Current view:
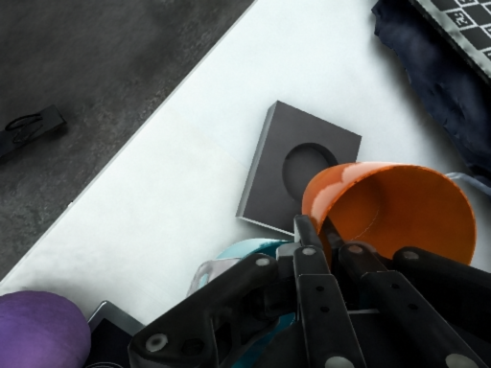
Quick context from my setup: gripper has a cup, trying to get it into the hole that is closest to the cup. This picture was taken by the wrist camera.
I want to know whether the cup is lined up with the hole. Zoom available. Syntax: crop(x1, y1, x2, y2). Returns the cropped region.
crop(190, 60, 480, 350)
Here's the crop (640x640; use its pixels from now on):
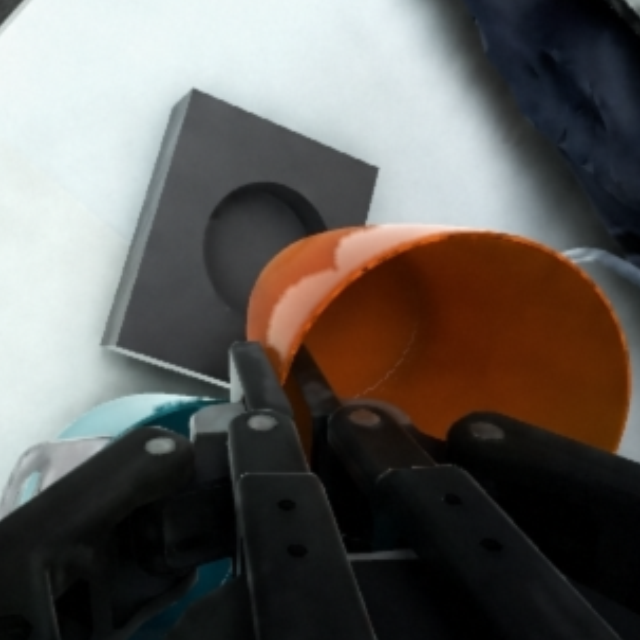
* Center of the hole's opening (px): (269, 252)
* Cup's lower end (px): (326, 312)
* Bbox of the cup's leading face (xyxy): [246, 232, 405, 389]
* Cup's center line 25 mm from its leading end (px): (357, 336)
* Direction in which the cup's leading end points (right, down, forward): [-0.07, -0.22, 0.97]
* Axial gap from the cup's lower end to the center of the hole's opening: 0.0716 m
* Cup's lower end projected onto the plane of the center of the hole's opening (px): (230, 320)

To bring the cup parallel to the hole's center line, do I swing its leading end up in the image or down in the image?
Down

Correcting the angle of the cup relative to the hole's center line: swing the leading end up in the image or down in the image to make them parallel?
Down

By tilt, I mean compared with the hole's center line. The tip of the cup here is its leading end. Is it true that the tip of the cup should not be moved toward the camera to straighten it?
No

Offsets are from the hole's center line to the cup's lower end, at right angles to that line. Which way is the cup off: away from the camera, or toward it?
toward
